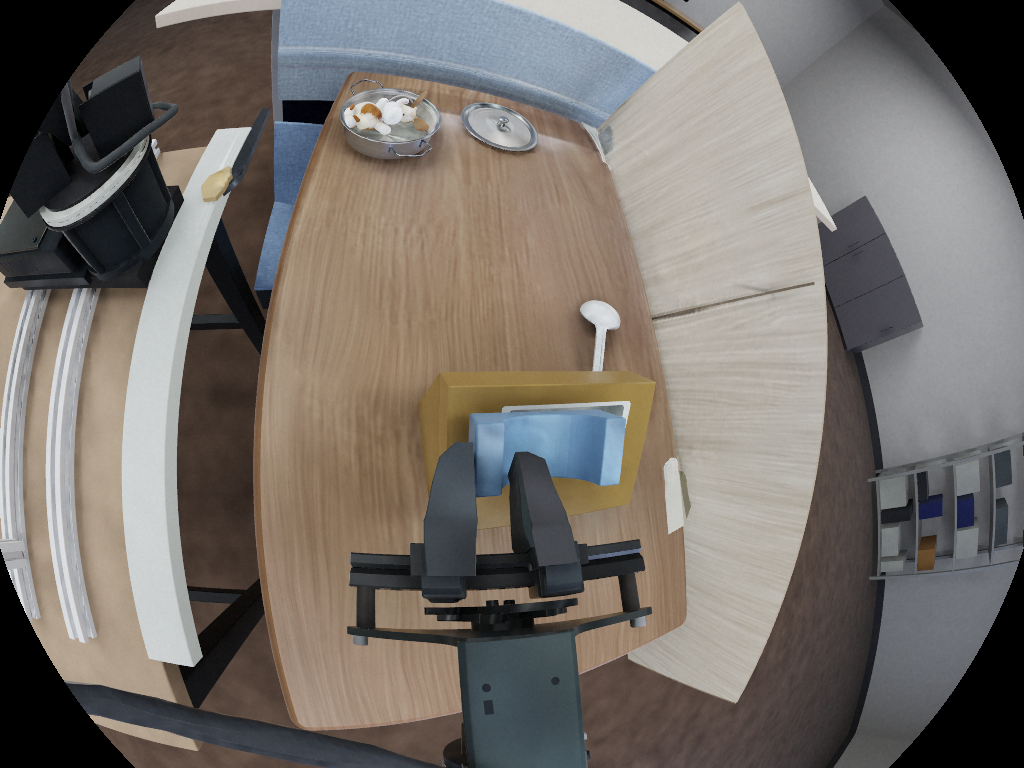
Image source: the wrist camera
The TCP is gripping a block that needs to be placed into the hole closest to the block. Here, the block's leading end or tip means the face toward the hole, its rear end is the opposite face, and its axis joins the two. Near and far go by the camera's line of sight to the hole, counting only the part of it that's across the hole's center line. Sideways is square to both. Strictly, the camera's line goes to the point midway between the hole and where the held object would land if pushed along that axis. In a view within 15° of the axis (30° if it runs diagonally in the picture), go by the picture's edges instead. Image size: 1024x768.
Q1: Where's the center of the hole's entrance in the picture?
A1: (566, 438)
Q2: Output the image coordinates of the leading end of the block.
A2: (534, 441)
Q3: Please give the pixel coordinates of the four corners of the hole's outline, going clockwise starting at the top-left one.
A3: (507, 410), (624, 404), (613, 460), (502, 473)
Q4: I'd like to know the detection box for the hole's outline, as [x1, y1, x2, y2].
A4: [502, 404, 624, 473]
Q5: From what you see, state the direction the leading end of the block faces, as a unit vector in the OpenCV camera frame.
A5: [-0.21, -0.09, 0.97]
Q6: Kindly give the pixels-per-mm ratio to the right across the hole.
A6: 1.9
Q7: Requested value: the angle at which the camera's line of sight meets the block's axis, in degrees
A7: 21
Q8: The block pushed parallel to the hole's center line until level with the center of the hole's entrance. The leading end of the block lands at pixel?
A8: (525, 431)
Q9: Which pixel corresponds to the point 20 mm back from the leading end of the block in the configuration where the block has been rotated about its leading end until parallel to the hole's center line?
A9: (552, 461)
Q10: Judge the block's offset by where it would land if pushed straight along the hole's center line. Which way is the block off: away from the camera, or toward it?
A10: toward
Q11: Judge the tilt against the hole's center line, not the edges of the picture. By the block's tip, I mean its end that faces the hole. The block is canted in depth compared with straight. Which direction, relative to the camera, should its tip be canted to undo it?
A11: Toward the camera
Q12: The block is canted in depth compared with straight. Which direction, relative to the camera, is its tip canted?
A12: Away from the camera
